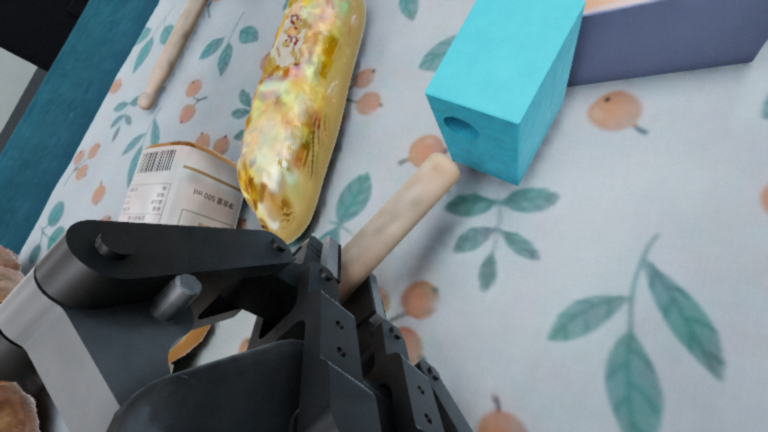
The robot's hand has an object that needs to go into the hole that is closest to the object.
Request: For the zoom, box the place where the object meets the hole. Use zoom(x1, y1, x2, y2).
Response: zoom(370, 100, 580, 310)
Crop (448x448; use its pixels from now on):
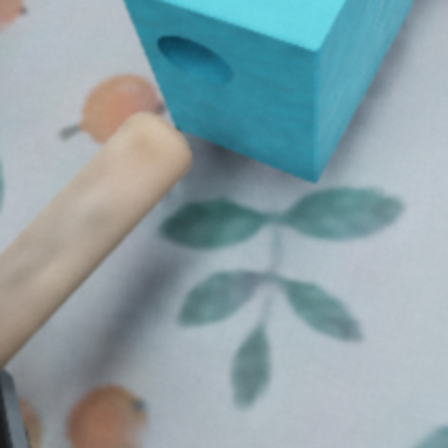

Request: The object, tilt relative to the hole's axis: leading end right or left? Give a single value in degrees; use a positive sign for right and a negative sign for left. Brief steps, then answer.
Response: Leading end at (173, 129)
30 mm back along its center line: (69, 238)
If it were straight, that would be at (100, 260)
The difference has a component of 37.5 px left
At about 5.09 px/mm, that's 37.5 / 5.09 = 7.4 mm
Its tail end leans asin(7.4 / 30) = 14° that way, so its leading end points right
=> 14

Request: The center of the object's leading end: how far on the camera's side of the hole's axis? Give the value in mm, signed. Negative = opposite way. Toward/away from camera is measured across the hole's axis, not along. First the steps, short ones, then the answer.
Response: Leading end at (173, 129), hole at (195, 60)
Gap along the axis ≈ 16.2 mm
Pushed straight in, it lands at (211, 59)
Its miss has a component of 8.3 px towards the camera
Scale that way ≈ 1.88 px/mm
Offset = 8.3 / 1.88 = 4.4 mm
=> 4.4
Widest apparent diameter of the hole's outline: 84 px
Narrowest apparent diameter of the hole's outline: 32 px
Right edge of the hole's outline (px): (232, 80)
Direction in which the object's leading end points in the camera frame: [0.69, -0.73, 0.05]
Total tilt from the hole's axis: 14 degrees
